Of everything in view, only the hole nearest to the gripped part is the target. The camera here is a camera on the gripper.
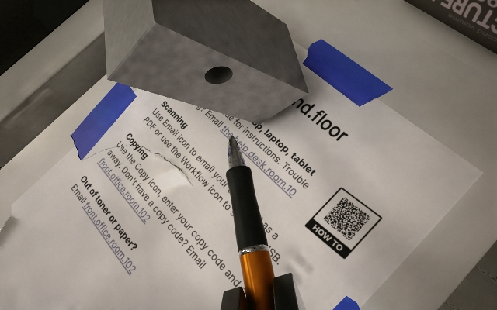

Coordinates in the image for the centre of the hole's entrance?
x=218, y=75

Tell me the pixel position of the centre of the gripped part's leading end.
x=231, y=137

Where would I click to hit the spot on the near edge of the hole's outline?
x=216, y=66

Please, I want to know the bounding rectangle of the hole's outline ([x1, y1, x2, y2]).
[204, 66, 232, 84]

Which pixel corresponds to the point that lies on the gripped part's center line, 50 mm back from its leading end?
x=251, y=241

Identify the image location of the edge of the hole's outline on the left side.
x=204, y=78

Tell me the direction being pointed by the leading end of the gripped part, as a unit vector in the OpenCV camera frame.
[-0.19, -0.86, 0.47]

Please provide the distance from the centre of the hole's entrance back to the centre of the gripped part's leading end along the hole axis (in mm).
33 mm

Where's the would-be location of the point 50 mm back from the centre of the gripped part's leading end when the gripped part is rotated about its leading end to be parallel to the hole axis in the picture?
x=253, y=243

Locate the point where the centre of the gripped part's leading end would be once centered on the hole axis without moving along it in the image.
x=231, y=133

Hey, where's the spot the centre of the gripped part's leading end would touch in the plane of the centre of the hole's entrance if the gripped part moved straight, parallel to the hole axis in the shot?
x=219, y=80

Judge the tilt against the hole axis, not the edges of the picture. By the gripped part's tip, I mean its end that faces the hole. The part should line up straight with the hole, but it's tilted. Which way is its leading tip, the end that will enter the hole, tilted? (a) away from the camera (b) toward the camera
a

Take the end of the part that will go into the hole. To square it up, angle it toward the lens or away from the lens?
Toward the lens

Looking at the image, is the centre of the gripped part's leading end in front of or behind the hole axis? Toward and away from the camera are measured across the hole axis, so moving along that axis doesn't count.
Behind

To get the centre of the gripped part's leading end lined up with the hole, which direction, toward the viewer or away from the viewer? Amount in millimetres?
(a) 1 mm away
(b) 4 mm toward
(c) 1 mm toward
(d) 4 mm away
b
